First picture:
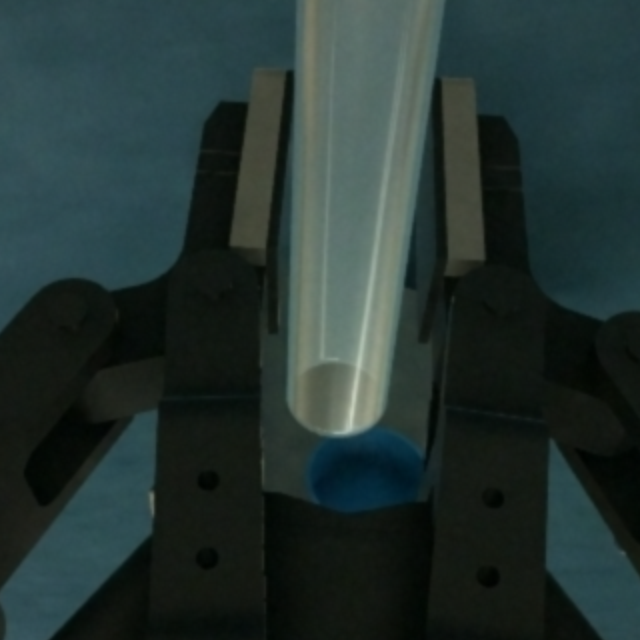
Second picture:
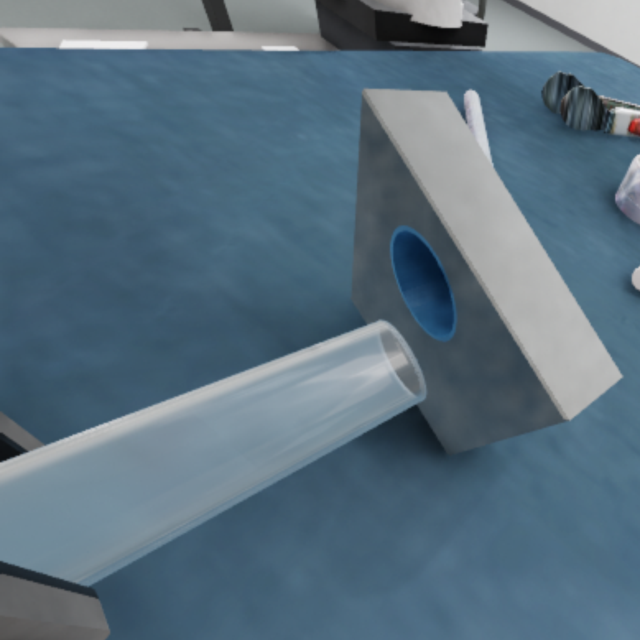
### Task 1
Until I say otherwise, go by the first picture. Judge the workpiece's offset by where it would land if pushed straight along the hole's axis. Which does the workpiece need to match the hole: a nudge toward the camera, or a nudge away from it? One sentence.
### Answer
It needs a nudge toward the camera.

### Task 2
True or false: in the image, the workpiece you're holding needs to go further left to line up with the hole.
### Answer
False

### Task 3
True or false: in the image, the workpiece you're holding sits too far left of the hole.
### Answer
True
